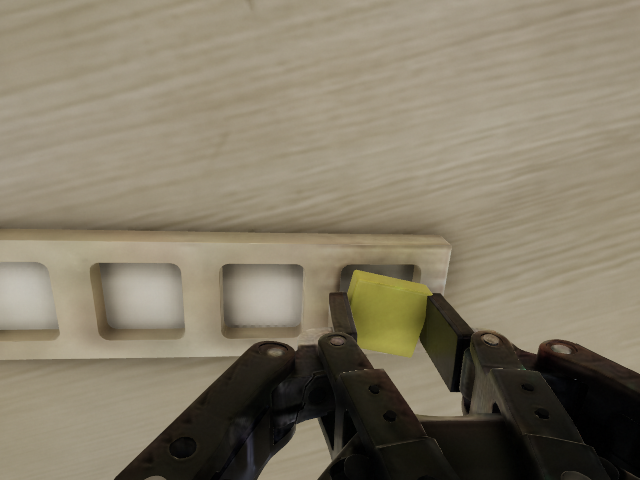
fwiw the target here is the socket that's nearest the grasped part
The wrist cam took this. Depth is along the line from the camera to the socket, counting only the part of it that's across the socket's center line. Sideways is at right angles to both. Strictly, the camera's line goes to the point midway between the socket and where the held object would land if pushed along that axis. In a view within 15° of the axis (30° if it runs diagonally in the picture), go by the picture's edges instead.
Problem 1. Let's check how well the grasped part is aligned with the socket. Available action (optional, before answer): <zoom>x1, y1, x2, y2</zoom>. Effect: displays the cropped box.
<zoom>300, 230, 450, 380</zoom>
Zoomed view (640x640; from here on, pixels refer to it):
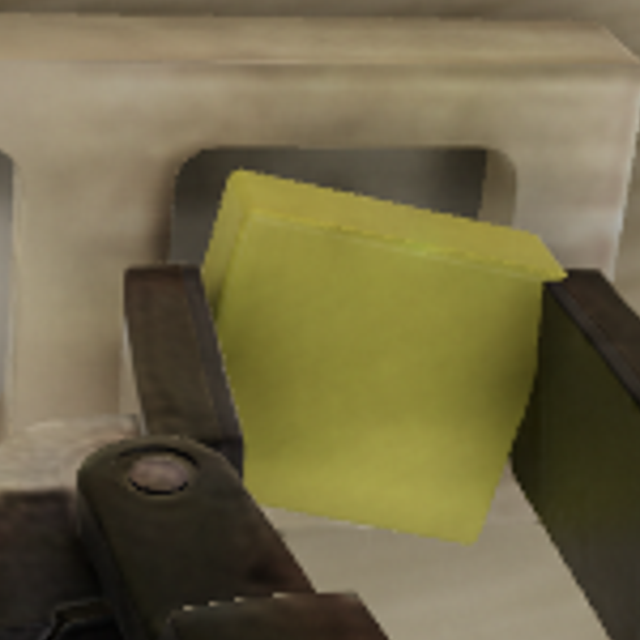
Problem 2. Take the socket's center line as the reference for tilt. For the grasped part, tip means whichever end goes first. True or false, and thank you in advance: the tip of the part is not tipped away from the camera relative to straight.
False
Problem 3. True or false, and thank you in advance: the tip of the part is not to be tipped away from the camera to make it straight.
True
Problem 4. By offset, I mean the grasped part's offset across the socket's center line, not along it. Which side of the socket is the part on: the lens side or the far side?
the lens side
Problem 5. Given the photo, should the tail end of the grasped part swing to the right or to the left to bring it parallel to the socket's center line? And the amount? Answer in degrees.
Right, 1°
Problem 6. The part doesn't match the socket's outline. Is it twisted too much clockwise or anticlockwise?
clockwise
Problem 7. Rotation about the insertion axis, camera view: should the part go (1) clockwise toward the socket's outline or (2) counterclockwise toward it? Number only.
2
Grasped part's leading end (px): (343, 332)
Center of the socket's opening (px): (334, 307)
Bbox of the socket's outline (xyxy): [153, 145, 523, 459]
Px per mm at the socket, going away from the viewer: 8.4
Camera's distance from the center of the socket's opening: 18.4 cm
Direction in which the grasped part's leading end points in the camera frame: [-0.06, -0.30, 0.95]
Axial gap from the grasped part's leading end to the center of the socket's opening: 7.6 mm
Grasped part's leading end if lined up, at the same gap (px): (351, 343)
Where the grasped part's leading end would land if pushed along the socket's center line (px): (326, 296)
